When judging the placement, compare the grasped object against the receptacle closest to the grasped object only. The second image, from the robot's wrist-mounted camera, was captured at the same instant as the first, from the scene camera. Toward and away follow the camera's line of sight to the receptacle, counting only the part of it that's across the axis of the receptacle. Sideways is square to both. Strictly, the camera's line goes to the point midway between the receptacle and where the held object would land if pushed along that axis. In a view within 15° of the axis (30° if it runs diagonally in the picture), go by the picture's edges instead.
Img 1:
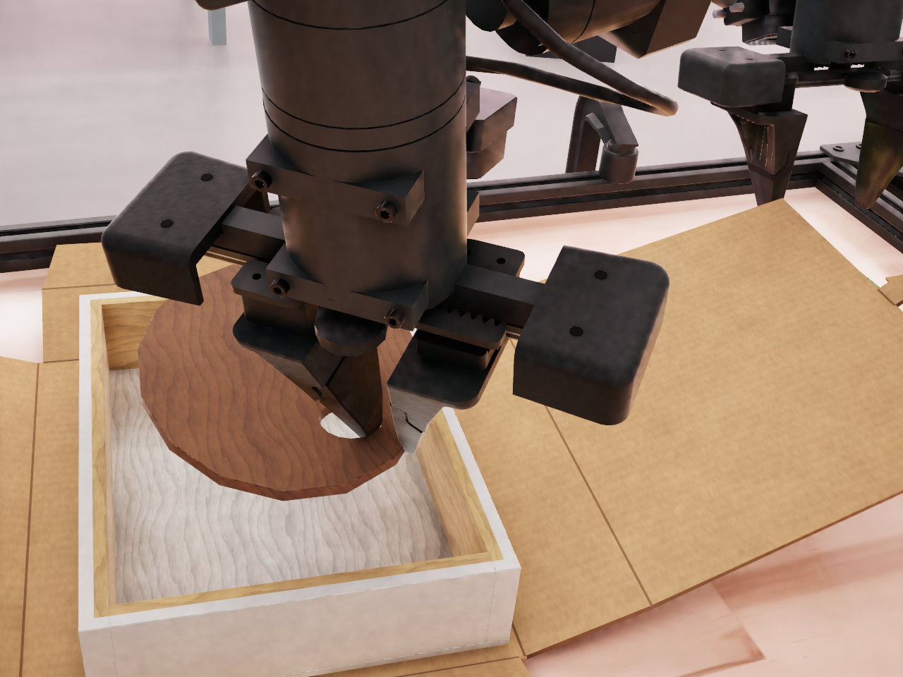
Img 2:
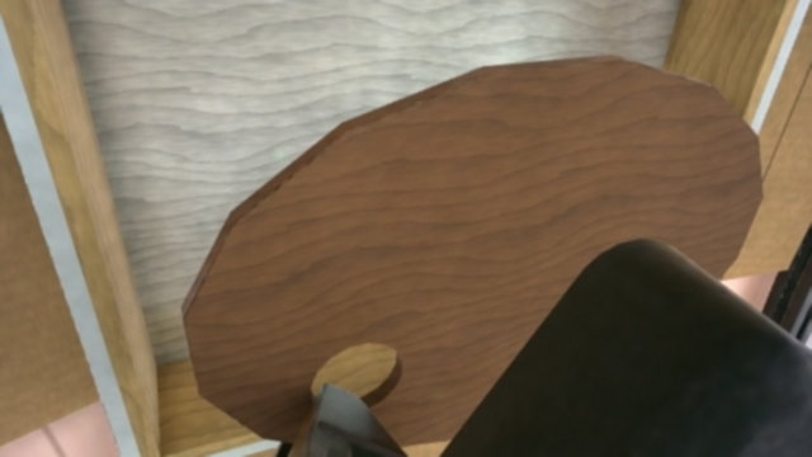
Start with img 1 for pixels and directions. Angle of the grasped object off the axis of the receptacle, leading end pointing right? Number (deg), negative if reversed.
0
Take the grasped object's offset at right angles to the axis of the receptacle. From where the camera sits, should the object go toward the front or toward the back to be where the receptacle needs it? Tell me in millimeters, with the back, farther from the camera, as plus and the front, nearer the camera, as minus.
-4 mm
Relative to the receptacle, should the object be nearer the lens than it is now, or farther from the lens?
Nearer
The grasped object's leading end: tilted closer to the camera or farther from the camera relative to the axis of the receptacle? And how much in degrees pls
Closer, 1°
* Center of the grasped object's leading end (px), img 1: [282, 367]
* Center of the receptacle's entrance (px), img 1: [271, 413]
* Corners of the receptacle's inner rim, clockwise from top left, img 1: [100, 304], [380, 283], [488, 552], [108, 605]
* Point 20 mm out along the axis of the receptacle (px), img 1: [270, 374]
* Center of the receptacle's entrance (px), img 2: [469, 216]
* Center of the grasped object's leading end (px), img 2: [511, 272]
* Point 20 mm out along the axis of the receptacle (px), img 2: [502, 256]
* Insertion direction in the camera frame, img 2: [-0.35, -0.52, 0.77]
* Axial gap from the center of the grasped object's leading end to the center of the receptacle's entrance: 21 mm
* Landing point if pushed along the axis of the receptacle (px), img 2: [476, 231]
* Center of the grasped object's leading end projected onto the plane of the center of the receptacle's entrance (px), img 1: [283, 407]
